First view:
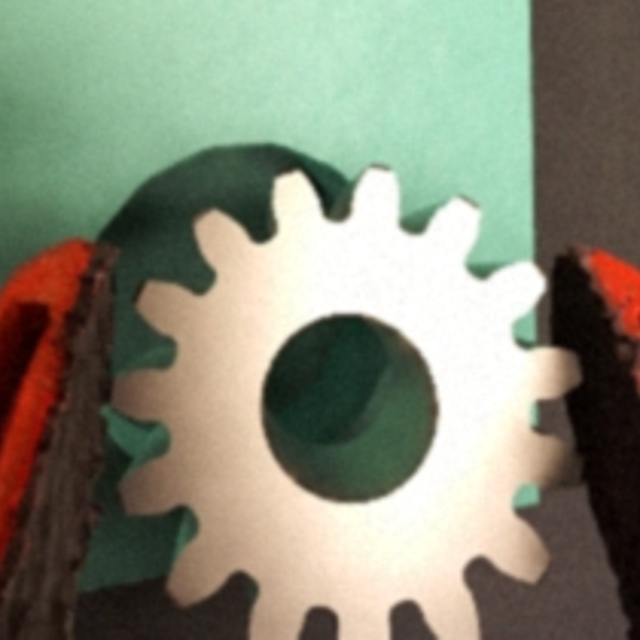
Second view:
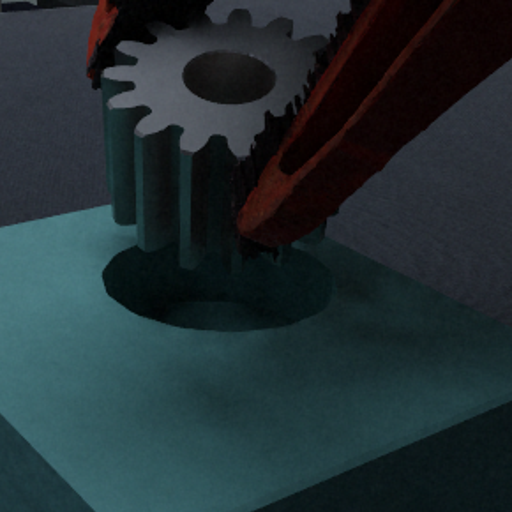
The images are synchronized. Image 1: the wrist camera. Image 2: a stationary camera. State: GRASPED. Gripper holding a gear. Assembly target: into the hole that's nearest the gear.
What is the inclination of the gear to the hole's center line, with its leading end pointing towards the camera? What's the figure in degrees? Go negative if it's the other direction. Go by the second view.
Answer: -21.3
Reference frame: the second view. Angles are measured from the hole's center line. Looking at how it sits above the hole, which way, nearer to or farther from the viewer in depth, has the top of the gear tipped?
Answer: Toward the viewer
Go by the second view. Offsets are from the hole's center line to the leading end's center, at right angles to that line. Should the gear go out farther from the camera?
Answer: No
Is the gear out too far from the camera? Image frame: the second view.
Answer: Yes
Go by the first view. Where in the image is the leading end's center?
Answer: (325, 374)
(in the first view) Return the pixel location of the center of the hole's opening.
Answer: (246, 313)
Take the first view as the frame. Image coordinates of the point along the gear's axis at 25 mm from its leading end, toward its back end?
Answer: (348, 405)
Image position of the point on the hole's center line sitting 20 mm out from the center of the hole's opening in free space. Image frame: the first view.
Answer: (302, 360)
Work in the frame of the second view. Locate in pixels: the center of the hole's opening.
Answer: (219, 277)
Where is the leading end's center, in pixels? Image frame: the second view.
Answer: (223, 192)
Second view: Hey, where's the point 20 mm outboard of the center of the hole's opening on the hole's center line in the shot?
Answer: (224, 173)
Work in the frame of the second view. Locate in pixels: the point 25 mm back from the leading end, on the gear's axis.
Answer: (229, 79)
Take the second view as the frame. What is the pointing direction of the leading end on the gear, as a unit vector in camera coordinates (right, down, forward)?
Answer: [-0.01, 0.69, 0.72]
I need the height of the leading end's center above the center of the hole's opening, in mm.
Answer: 14.2 mm
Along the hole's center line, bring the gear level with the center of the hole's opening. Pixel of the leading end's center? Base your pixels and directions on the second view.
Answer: (220, 263)
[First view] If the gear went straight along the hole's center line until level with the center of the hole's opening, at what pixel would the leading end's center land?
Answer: (283, 339)
